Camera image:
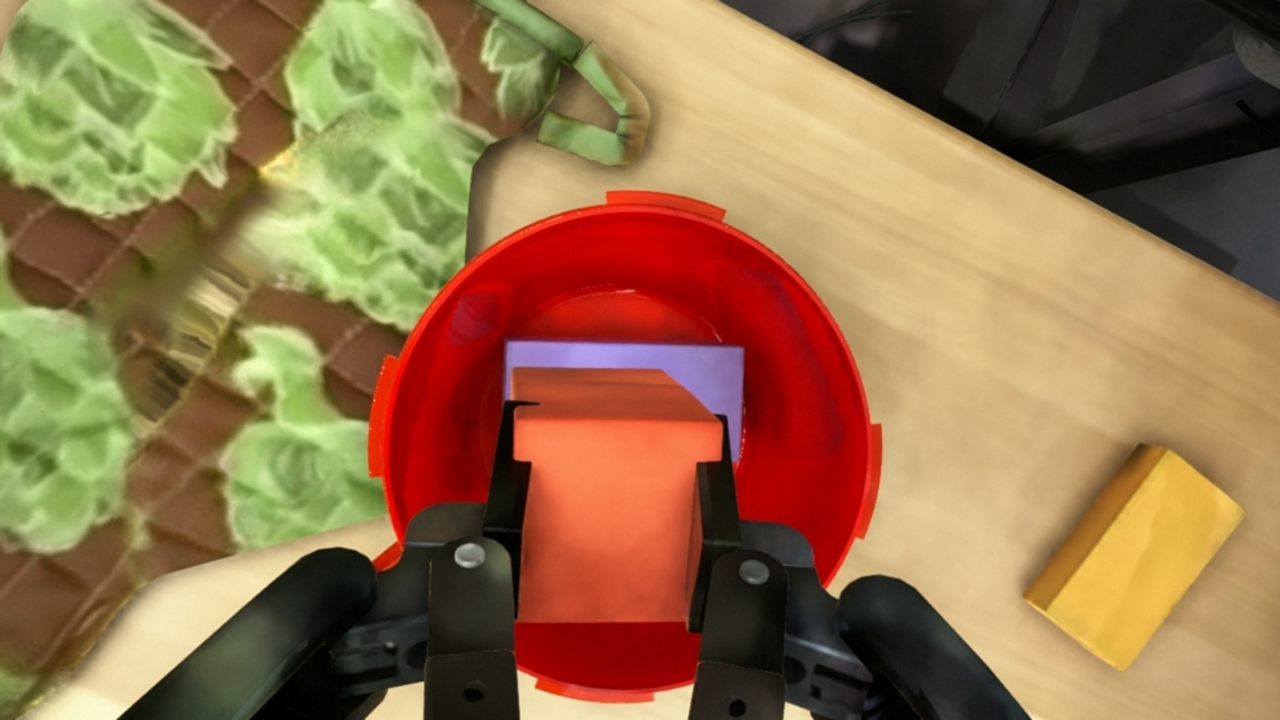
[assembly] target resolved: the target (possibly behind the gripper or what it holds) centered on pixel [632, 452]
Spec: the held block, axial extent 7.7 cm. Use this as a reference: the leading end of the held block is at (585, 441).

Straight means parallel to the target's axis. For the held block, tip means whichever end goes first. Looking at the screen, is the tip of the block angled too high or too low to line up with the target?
Too high
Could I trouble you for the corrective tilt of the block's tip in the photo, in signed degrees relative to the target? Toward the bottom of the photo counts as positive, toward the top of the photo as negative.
+4°
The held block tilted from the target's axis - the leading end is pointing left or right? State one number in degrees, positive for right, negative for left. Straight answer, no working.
-1
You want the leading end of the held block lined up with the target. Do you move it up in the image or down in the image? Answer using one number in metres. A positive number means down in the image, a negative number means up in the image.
0.0076
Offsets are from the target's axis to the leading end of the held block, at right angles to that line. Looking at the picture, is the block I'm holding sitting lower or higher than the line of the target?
higher
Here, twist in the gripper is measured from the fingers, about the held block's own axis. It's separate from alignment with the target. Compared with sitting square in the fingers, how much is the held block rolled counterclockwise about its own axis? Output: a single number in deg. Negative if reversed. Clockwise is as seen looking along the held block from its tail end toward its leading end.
2
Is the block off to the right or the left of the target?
It's off to the left.
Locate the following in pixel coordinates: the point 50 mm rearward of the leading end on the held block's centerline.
(601, 488)
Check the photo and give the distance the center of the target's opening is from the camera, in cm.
30.2 cm
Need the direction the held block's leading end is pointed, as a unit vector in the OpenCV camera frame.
[-0.11, -0.11, 0.99]
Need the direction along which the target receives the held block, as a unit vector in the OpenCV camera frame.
[-0.10, -0.04, 0.99]
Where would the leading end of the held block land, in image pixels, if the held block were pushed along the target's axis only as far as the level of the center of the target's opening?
(579, 426)
